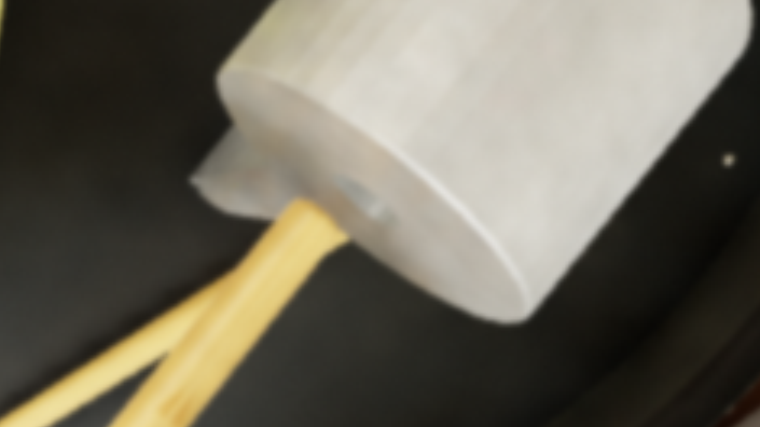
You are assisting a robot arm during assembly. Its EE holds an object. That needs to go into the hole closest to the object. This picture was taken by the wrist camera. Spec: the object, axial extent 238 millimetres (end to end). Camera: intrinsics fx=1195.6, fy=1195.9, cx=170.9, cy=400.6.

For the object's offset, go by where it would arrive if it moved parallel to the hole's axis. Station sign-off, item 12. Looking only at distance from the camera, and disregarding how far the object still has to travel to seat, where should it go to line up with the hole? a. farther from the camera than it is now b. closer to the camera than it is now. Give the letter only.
a

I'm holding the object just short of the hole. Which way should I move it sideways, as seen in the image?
Right.

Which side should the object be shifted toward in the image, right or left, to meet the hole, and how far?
Right, 3.6 mm
